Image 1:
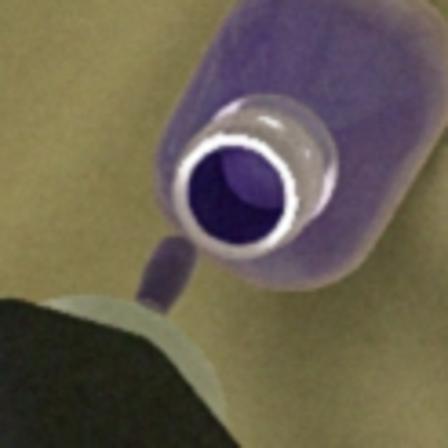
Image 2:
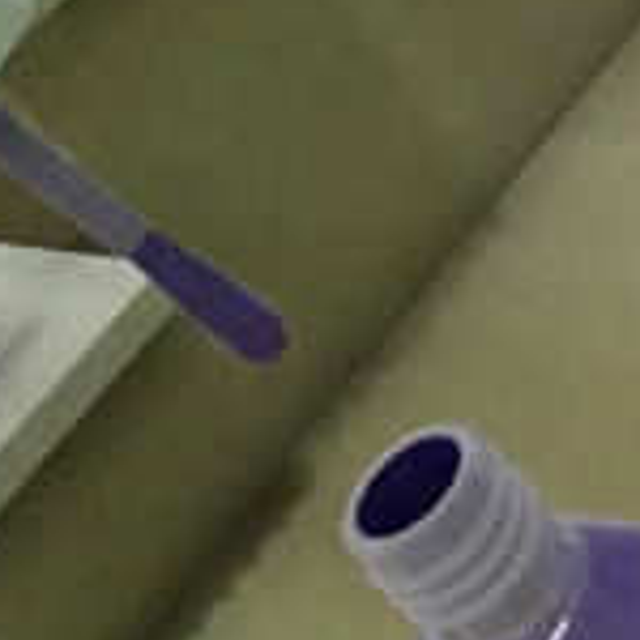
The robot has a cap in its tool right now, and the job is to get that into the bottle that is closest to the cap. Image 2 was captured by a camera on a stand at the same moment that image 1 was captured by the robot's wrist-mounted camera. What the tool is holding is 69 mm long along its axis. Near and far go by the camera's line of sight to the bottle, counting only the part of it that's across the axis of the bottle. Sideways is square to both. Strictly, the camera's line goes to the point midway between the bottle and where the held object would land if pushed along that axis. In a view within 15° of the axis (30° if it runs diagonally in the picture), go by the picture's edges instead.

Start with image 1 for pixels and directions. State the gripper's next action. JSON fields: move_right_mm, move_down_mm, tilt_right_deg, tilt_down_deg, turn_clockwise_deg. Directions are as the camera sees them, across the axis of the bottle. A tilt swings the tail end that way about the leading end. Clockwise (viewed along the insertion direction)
{"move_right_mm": 1.3, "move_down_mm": -1.2, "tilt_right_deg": -5, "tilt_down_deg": -6, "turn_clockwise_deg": 0}
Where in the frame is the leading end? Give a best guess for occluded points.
(178, 251)
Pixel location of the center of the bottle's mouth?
(235, 195)
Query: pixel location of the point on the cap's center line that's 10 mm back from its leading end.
(153, 301)
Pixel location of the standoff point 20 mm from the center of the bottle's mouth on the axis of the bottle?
(172, 259)
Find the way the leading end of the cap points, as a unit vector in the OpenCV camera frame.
[0.11, -0.31, 0.94]
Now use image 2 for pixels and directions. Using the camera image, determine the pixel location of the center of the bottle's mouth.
(406, 485)
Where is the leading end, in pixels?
(274, 348)
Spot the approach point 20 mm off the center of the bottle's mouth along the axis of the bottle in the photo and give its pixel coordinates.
(223, 291)
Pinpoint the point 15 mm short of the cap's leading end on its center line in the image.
(105, 216)
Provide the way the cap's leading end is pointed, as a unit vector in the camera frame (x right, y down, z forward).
[0.70, 0.59, 0.40]
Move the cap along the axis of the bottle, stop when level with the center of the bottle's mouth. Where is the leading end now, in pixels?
(396, 477)
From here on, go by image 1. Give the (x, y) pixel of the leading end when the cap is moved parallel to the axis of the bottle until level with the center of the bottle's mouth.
(221, 208)
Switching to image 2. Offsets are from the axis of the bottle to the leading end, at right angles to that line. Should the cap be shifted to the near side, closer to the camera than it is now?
Yes
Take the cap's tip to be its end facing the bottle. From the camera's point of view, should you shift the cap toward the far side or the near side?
The near side
